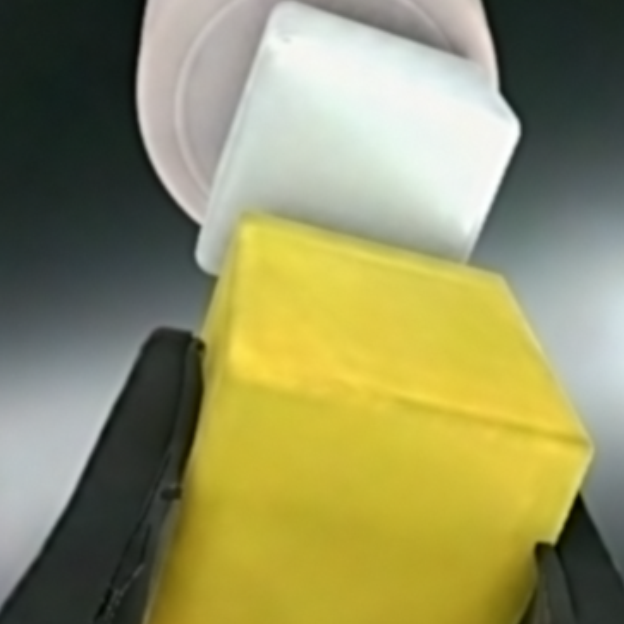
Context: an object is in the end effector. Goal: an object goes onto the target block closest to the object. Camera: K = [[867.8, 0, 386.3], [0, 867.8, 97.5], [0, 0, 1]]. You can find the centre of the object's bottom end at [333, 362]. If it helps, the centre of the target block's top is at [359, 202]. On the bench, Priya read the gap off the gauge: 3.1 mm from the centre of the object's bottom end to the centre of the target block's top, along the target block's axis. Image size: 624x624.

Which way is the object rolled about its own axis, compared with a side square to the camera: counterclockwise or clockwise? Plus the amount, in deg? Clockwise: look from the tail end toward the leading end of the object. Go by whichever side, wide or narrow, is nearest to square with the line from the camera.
clockwise, 23°

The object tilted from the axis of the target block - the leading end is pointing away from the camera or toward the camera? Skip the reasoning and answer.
away

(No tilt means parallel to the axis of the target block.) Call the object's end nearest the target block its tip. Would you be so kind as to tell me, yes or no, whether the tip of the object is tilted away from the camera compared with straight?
Yes

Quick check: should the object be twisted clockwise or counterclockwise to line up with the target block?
clockwise

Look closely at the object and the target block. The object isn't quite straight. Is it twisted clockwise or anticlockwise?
anticlockwise

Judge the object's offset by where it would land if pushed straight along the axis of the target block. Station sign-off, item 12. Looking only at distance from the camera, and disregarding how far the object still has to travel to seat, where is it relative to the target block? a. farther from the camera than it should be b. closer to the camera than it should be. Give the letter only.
a

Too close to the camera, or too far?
Too far.

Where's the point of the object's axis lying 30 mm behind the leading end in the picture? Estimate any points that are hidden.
[354, 539]

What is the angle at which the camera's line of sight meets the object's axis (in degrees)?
33°

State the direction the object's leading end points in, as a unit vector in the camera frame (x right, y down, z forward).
[-0.12, -0.27, 0.96]

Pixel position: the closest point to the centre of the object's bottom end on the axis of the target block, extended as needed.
[360, 213]

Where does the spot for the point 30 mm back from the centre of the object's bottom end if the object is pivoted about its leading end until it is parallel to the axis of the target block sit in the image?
[345, 552]

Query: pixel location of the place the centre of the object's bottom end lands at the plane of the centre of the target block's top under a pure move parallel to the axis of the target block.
[332, 347]

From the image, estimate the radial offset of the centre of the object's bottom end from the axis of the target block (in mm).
21.0 mm
